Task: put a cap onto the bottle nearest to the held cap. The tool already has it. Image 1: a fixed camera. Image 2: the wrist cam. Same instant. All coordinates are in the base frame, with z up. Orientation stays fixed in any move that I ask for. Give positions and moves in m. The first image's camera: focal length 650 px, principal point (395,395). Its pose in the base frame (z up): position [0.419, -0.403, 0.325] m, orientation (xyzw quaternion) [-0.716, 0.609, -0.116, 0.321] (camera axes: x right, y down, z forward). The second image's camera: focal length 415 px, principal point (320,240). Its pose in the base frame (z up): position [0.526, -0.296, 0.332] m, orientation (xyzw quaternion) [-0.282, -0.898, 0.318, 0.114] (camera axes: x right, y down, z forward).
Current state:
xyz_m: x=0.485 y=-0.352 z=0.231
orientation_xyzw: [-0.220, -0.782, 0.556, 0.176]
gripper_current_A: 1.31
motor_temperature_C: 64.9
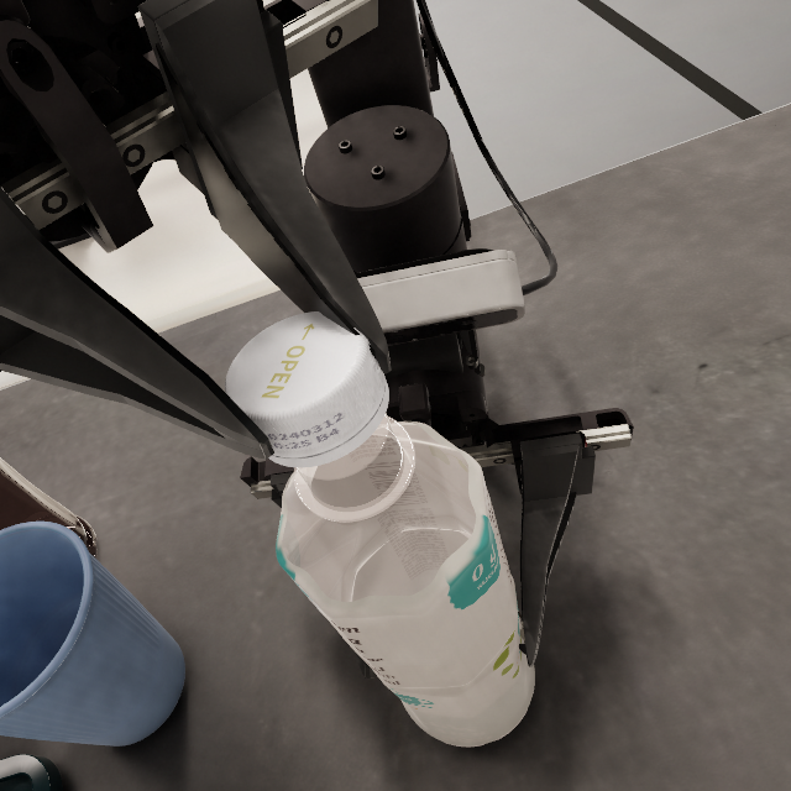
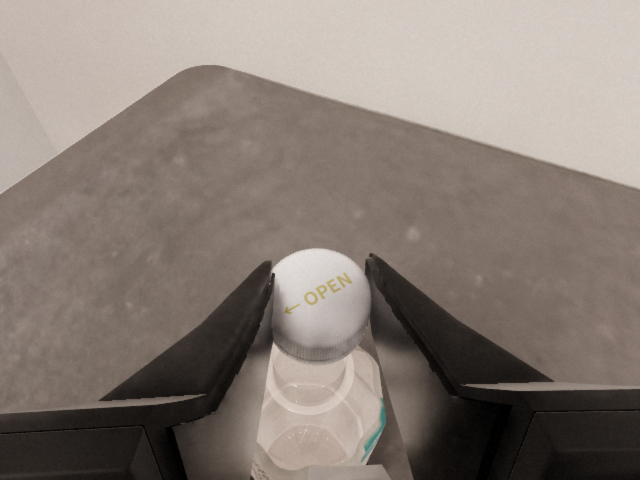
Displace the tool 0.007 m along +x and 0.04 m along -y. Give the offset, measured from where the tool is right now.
x=0.007 y=-0.040 z=0.000
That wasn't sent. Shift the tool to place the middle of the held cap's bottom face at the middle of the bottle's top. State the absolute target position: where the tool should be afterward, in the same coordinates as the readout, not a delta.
x=0.489 y=-0.350 z=0.216
